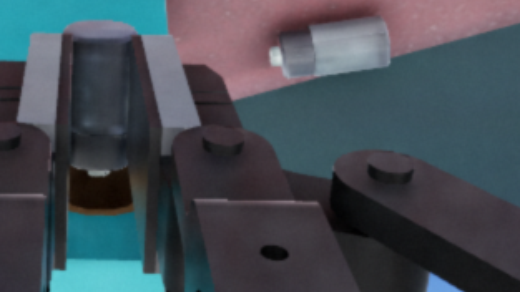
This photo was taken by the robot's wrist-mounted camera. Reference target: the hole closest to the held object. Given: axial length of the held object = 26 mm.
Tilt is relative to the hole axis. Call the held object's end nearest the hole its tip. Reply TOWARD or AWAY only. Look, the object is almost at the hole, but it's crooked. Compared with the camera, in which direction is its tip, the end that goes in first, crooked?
TOWARD

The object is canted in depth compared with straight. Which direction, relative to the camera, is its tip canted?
Toward the camera
